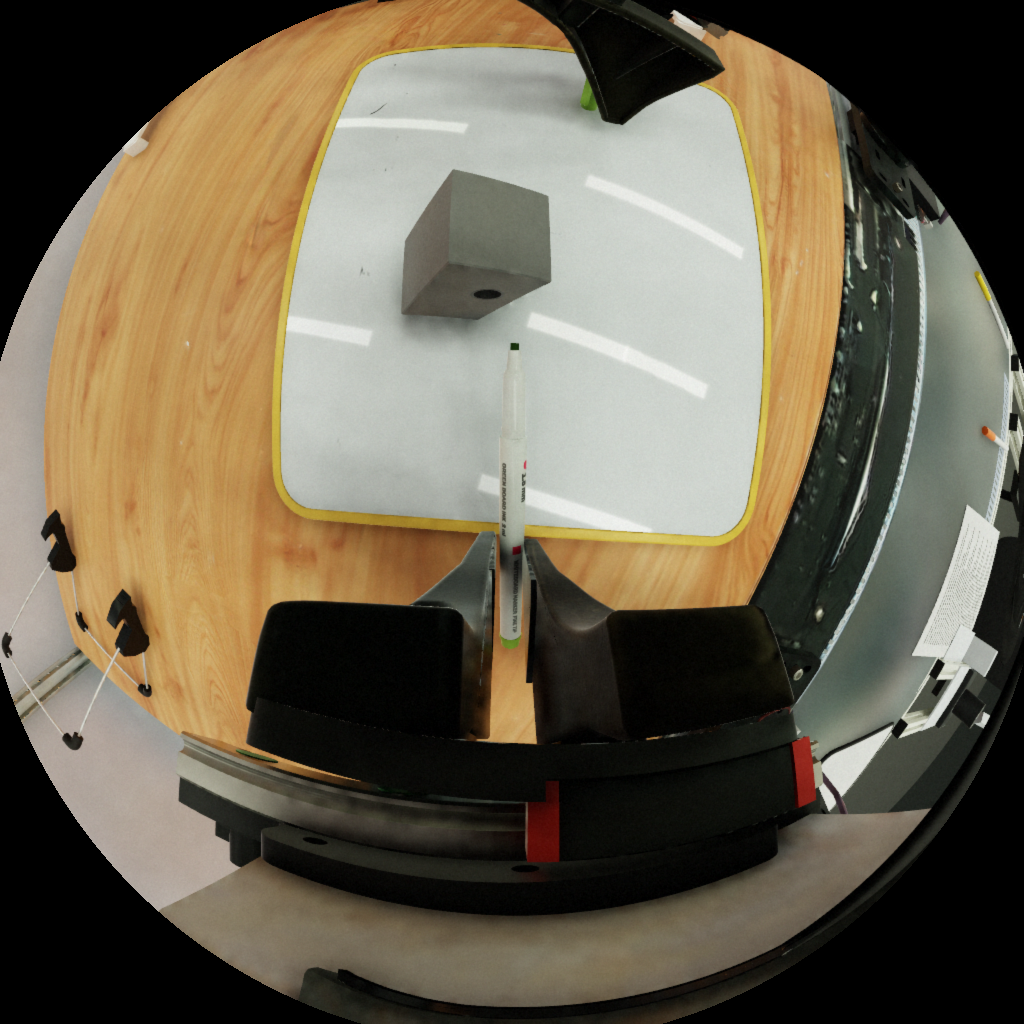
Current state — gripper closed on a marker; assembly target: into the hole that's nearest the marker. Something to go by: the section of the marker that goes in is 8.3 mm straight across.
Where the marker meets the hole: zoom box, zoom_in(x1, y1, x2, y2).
zoom_in(400, 180, 660, 440)
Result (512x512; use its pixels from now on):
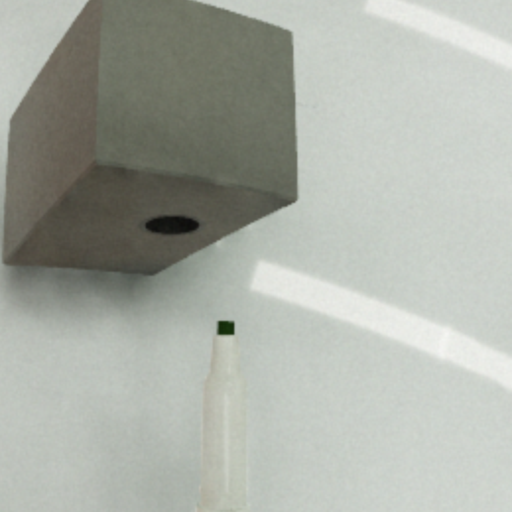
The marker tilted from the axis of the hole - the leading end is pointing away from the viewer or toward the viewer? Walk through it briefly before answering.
If it were straight, the marker would be seen about 78° from end-on
It's seen about 89° from end-on
Its rear end leans 89 - 78 = 11° away from the viewer, so its leading end points toward the viewer
Final answer: Toward
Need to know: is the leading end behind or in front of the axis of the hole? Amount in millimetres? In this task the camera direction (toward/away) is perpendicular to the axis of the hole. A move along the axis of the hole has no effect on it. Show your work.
Leading end at [226, 321], hole at [172, 225]
Gap along the axis ≈ 24.0 mm
Pushed straight in, it lands at [225, 193]
Its miss has a component of 31.6 px toward the viewer
Scale that way ≈ 1.8 px/mm
Offset = 31.6 / 1.8 = 17.6 mm
Final answer: In front, 17.6 mm
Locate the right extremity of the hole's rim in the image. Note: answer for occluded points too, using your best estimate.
[199, 225]
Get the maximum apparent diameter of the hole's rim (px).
55 px
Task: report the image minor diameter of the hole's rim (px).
17 px
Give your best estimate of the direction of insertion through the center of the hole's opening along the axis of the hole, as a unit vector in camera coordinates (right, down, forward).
[0.00, -0.97, -0.25]
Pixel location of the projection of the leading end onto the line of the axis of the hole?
[172, 339]
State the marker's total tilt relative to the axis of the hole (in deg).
11°
